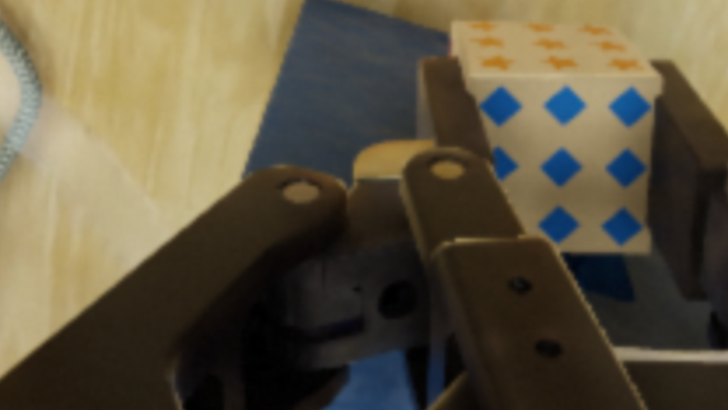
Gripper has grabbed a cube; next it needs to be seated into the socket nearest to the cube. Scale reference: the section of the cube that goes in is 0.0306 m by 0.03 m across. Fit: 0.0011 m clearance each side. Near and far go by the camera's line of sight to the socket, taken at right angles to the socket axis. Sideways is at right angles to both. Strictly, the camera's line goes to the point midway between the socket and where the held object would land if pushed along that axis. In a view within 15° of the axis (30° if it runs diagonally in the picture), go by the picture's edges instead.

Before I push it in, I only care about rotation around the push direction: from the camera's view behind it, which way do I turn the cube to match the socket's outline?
Clockwise

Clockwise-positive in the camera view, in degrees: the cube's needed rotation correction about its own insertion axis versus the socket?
4°

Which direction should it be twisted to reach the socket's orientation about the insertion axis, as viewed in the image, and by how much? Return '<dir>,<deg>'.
clockwise,4

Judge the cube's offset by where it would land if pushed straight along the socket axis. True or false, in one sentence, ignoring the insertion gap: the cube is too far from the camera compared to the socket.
False, it is not too far from the camera.

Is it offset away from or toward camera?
Toward

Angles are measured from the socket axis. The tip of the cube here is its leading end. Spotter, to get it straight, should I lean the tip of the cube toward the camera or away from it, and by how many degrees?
Away from the camera, 3°

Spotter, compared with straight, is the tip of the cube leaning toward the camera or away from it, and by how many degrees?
Toward the camera, 3°

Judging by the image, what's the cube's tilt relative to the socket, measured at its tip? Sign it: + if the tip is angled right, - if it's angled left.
16°

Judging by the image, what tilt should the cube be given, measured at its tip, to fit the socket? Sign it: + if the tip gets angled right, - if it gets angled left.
-16°
